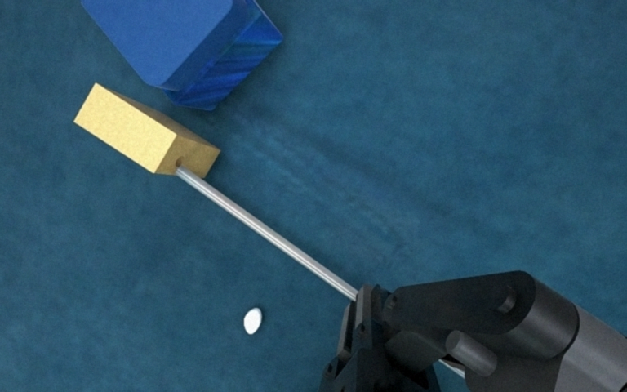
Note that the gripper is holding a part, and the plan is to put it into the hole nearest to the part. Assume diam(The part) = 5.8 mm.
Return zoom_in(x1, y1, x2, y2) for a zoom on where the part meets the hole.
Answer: zoom_in(140, 130, 240, 230)
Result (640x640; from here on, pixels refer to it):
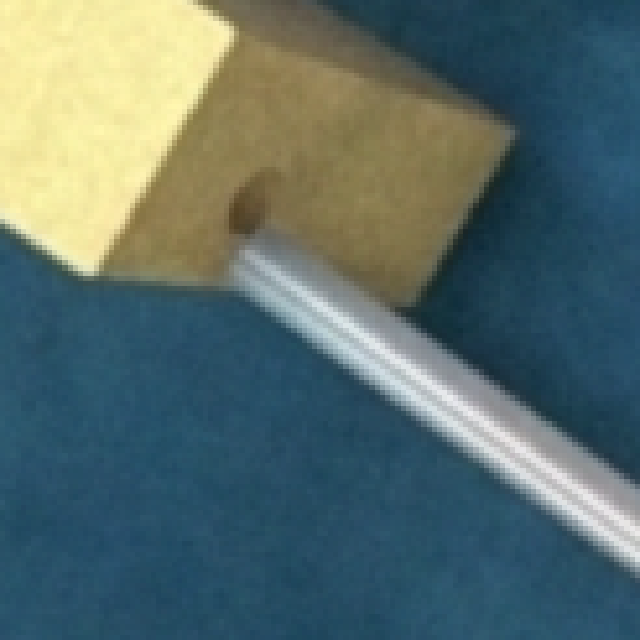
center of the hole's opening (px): [255, 200]
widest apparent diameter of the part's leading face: 71 px
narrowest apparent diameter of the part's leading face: 36 px
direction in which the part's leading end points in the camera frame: [-0.82, -0.56, 0.12]

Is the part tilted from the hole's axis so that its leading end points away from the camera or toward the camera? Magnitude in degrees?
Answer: away, 3.4°

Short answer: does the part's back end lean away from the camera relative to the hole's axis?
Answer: no

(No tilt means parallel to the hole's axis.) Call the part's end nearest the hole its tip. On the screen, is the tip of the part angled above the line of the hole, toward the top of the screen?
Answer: Yes

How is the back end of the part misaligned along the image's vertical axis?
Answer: Tilted down
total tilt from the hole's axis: 4.3°
